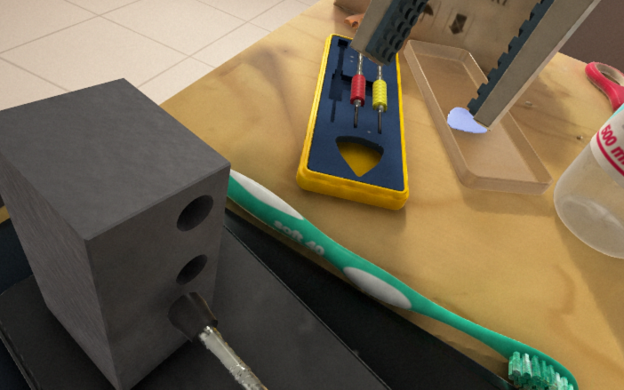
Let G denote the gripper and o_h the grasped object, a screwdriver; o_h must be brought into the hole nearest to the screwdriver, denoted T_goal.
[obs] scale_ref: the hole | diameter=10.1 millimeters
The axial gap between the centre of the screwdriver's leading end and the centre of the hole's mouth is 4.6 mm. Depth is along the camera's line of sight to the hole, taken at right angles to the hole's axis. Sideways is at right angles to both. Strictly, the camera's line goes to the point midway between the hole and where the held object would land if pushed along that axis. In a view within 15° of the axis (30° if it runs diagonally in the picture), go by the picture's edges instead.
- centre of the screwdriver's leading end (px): (181, 304)
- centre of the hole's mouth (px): (192, 269)
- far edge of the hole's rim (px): (197, 275)
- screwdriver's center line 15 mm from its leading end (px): (218, 346)
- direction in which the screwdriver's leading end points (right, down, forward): [-0.73, -0.54, 0.42]
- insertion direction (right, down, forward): [-0.77, -0.56, 0.31]
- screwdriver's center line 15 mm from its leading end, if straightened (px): (222, 345)
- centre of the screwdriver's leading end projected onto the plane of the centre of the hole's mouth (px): (170, 292)
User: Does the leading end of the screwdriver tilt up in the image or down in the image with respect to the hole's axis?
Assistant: up
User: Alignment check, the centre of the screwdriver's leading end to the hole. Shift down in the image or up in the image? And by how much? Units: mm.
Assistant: 8 mm up
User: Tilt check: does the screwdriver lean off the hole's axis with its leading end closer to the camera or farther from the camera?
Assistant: farther
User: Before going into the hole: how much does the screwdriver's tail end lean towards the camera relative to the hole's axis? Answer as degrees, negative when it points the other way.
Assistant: 6
